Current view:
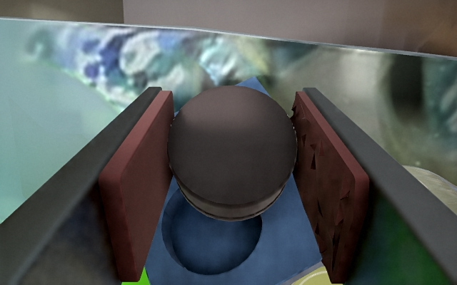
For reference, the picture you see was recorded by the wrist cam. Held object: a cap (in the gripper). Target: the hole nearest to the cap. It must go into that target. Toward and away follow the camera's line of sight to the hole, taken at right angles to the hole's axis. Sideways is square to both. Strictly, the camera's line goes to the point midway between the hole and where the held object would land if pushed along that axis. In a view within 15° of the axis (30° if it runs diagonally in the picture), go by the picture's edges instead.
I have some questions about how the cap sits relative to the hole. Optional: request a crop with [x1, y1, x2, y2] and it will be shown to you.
[120, 55, 350, 285]
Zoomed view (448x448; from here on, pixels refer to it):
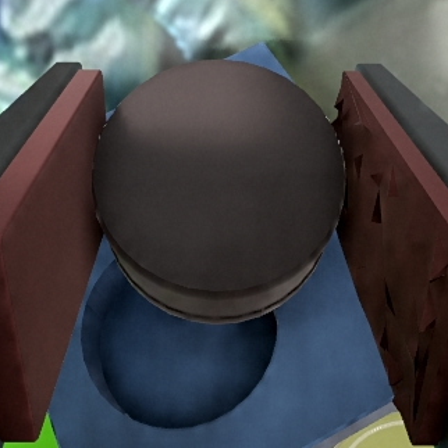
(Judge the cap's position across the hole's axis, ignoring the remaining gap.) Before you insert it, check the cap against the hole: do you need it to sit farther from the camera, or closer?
Closer
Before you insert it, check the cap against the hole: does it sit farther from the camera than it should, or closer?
Farther
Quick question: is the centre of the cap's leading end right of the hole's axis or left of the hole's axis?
right
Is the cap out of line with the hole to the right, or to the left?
right
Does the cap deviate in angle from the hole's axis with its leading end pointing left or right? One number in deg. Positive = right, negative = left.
-3
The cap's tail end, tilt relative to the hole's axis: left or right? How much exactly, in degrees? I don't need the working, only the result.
right, 3 deg
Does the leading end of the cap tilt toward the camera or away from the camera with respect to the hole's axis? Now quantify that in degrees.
away, 10 deg
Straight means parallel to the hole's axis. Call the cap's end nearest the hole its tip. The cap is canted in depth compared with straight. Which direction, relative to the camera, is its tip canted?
Away from the camera
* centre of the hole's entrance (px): (177, 321)
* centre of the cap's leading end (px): (217, 214)
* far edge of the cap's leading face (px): (180, 123)
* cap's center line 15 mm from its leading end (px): (218, 179)
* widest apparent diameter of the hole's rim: 202 px
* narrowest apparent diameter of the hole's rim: 190 px
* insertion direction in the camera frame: [0.12, 0.50, 0.86]
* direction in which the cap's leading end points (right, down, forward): [0.00, 0.38, 0.93]
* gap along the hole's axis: 18.2 mm
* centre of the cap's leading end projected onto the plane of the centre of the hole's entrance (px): (228, 257)
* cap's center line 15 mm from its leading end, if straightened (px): (205, 165)
